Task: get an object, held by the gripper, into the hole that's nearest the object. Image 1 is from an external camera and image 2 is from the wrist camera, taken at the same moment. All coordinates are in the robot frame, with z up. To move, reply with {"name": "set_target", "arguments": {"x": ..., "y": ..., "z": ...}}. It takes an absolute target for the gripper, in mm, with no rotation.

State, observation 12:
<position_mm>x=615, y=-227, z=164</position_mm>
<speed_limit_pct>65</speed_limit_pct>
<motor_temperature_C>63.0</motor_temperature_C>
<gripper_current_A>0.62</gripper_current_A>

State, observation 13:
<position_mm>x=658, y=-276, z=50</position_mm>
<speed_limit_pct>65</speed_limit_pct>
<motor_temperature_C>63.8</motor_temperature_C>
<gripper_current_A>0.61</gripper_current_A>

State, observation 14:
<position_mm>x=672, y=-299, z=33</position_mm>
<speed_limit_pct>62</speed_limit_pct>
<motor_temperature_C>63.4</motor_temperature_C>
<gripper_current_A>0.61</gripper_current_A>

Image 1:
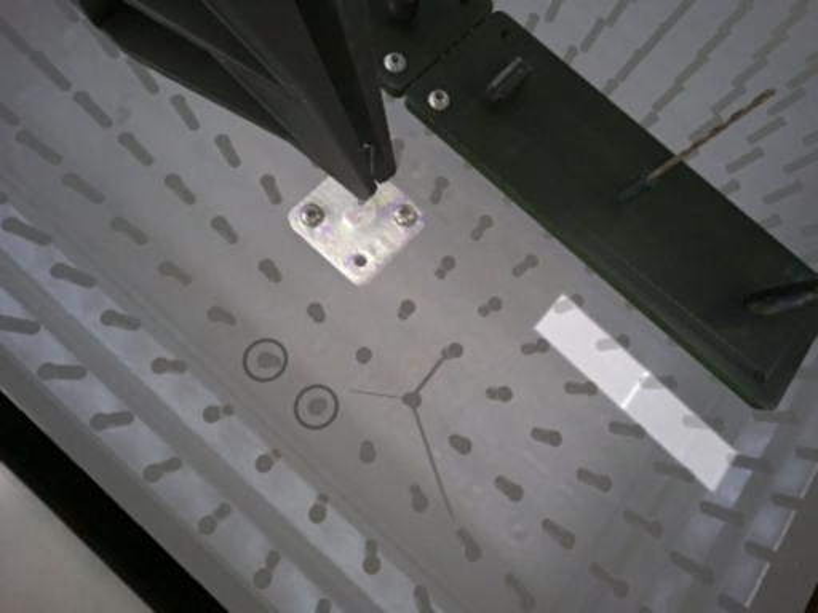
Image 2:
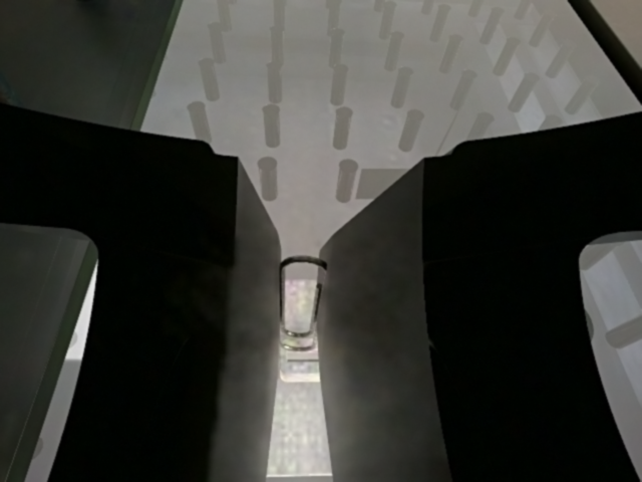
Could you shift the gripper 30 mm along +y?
{"name": "set_target", "arguments": {"x": 672, "y": -269, "z": 33}}
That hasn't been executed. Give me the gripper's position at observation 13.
x=658, y=-276, z=50
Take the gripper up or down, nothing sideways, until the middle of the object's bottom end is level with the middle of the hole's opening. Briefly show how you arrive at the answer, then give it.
Now at x=672, y=-299, z=33
Move by x=0, y=0, z=-2
x: 672 + 0 = 672
y: -299 + 0 = -299
z: 33 - 2 = 31
Answer: {"name": "set_target", "arguments": {"x": 672, "y": -299, "z": 31}}
